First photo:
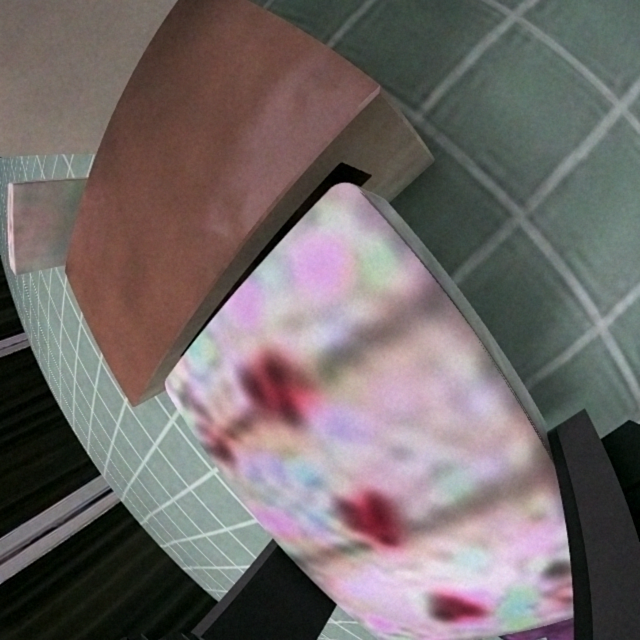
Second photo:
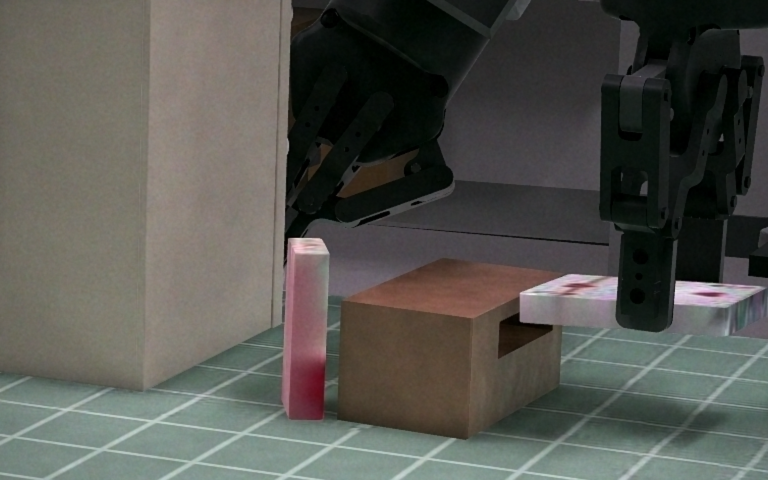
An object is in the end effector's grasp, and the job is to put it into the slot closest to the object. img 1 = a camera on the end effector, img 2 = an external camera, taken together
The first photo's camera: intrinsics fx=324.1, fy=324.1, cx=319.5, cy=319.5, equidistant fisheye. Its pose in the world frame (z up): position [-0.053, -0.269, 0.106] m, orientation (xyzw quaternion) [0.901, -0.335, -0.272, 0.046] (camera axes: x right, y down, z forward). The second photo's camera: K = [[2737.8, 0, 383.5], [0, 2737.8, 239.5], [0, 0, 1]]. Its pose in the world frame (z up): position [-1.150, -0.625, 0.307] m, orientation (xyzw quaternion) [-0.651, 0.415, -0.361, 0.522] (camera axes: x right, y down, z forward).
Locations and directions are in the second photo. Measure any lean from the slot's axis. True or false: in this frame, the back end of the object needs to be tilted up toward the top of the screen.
False
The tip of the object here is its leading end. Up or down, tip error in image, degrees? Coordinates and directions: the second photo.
Down 3°
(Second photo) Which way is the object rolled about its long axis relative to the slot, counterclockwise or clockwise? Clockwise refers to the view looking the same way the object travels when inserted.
clockwise
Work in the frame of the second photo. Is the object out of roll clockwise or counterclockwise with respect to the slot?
clockwise
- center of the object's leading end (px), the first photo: [243, 301]
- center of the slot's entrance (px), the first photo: [259, 276]
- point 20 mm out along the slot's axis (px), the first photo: [316, 350]
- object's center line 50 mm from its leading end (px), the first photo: [406, 522]
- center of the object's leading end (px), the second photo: [542, 297]
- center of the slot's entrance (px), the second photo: [526, 326]
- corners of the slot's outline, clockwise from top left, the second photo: [499, 321], [554, 294], [552, 330], [497, 359]
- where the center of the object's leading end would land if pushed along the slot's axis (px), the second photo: [530, 295]
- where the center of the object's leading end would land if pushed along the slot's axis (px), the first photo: [225, 277]
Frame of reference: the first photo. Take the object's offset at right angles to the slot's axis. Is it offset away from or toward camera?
Toward
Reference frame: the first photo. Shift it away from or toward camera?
Away
